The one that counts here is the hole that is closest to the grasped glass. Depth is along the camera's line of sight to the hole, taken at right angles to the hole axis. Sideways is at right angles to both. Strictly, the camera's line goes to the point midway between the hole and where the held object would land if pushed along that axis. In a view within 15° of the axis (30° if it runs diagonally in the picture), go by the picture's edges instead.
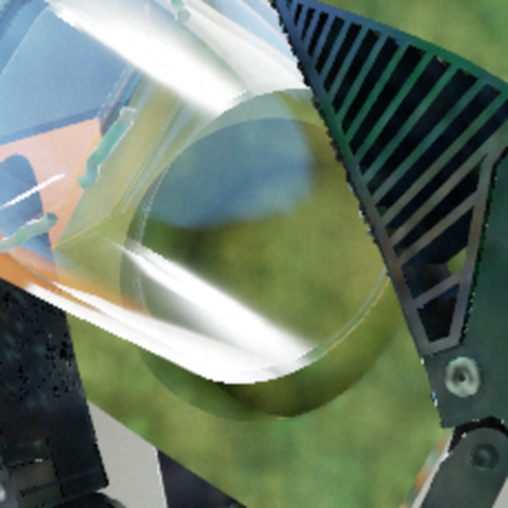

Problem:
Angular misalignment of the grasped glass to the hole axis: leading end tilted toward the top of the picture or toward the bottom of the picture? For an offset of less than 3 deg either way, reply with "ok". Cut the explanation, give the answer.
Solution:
ok
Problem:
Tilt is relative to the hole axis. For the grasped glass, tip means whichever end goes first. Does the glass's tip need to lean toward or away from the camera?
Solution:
It needs to lean away from the camera.
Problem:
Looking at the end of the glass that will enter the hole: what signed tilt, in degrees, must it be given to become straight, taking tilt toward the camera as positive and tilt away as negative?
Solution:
-15°
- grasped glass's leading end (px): (258, 221)
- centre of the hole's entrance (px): (255, 264)
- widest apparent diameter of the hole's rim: 308 px
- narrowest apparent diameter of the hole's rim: 284 px
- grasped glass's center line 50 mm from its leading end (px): (109, 121)
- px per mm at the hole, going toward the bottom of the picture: 4.1
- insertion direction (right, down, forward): [0.43, 0.28, 0.86]
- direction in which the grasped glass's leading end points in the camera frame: [0.60, 0.40, 0.69]
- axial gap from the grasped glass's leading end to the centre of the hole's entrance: 12 mm
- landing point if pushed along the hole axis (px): (275, 233)
